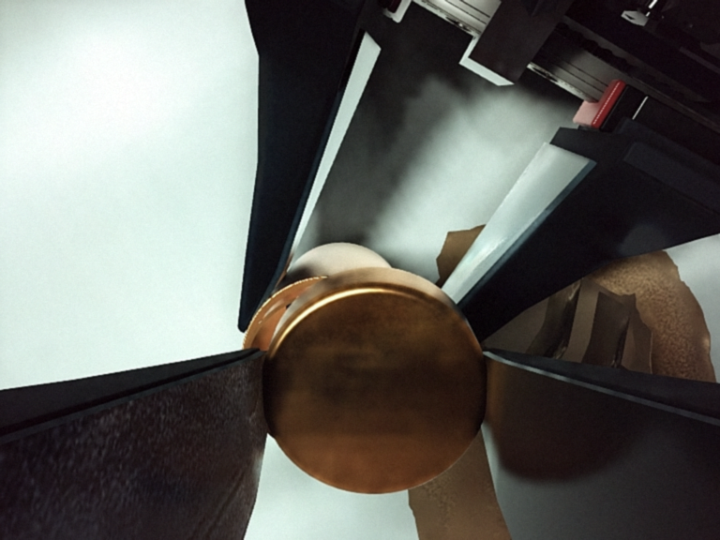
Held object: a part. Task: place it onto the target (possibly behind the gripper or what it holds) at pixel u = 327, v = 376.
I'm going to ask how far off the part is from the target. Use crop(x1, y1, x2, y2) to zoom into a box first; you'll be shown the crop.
crop(260, 120, 680, 540)
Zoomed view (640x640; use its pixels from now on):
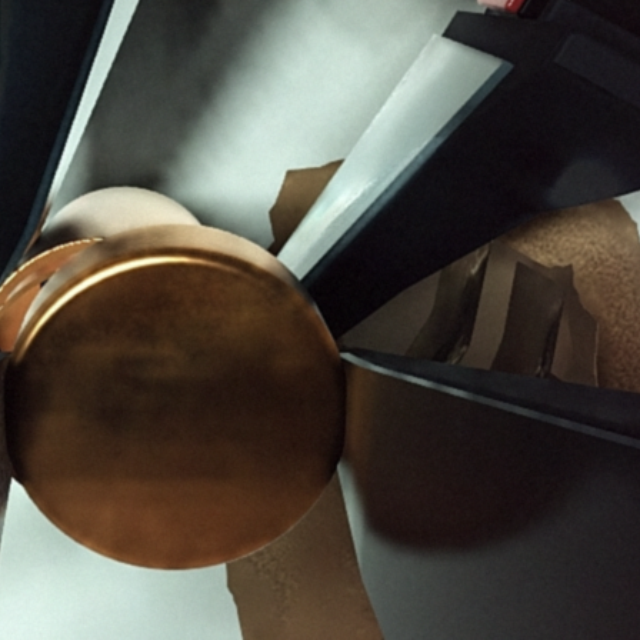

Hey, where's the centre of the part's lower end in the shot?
(173, 377)

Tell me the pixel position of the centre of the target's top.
(102, 390)

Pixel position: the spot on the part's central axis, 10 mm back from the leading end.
(175, 417)

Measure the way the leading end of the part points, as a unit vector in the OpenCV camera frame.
[0.00, -0.24, 0.97]

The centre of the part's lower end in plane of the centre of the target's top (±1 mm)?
no

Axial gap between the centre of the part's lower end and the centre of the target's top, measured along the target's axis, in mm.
10.8 mm

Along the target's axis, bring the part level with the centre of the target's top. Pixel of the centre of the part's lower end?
(172, 349)

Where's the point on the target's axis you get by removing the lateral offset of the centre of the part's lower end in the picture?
(96, 422)

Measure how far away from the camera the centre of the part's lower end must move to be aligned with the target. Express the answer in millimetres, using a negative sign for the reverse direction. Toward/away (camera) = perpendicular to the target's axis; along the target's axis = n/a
5.7

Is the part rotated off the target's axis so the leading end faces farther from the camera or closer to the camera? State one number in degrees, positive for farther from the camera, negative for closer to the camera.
-5

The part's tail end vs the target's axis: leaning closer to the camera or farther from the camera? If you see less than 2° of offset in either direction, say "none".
farther
